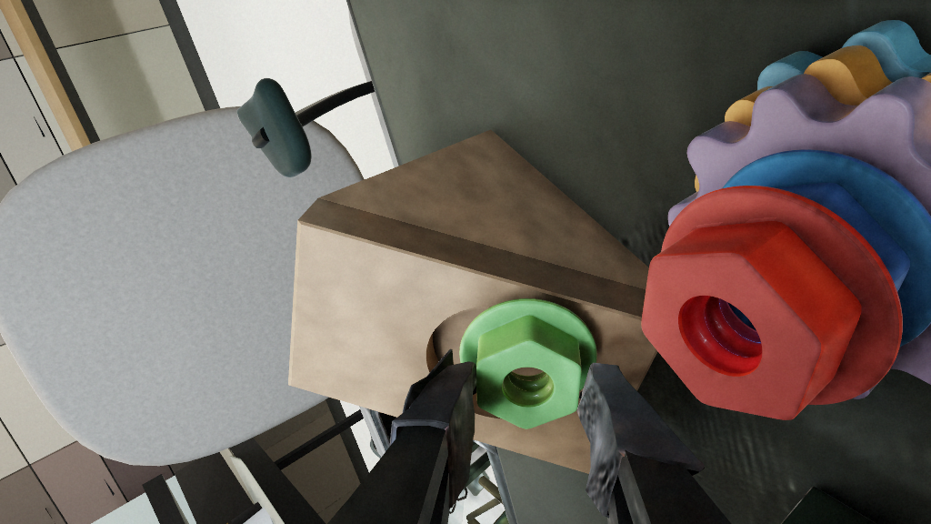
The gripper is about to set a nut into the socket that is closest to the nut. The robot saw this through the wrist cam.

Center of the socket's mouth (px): [496, 366]
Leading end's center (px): [527, 353]
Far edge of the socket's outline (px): [488, 417]
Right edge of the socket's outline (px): [569, 380]
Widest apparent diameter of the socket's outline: 146 px
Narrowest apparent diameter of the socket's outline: 109 px
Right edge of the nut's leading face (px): [594, 362]
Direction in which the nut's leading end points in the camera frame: [0.08, -0.49, 0.87]
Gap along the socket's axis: 5.2 mm
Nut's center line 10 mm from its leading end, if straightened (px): [523, 380]
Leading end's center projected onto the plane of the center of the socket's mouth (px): [529, 340]
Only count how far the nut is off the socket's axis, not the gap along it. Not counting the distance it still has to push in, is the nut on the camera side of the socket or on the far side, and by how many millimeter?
On the camera side, 11.0 mm.
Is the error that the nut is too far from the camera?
No
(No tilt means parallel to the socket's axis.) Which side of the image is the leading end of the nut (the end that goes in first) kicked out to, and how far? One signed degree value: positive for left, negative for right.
6°
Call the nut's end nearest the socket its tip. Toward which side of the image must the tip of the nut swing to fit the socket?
Right
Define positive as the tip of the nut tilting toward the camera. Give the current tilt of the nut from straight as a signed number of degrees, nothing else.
-3
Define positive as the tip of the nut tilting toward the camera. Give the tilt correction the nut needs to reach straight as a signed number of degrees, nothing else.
3
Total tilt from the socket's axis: 6°
